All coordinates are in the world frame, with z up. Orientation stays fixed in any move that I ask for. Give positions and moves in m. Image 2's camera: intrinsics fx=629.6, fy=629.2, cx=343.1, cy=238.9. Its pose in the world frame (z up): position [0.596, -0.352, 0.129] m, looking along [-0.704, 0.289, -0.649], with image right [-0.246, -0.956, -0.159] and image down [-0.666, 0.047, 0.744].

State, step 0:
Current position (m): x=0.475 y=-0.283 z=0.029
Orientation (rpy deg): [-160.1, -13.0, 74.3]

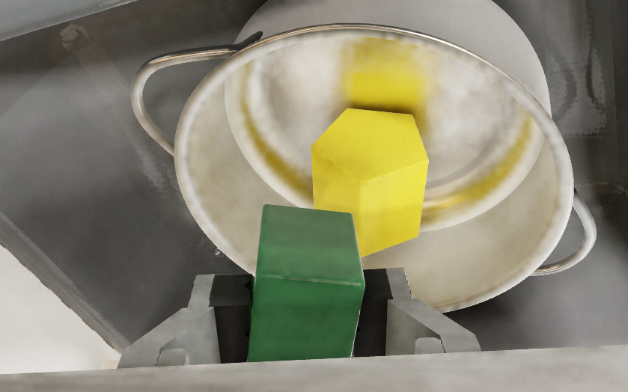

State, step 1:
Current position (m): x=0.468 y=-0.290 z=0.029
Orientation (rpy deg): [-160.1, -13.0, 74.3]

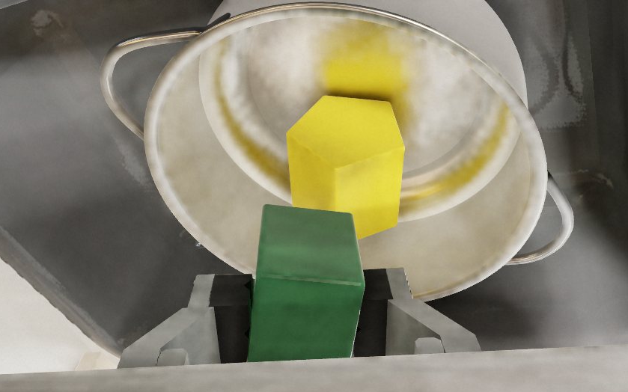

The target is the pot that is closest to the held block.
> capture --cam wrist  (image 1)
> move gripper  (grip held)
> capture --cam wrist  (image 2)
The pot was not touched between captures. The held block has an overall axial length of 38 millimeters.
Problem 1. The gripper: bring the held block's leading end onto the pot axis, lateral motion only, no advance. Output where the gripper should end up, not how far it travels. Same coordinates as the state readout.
x=0.477 y=-0.301 z=0.029
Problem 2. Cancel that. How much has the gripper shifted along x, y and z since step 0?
x=-0.007 y=-0.007 z=0.000
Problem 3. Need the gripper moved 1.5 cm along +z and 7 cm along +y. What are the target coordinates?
x=0.468 y=-0.220 z=0.044
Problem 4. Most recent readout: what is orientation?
[-160.1, -13.0, 74.3]
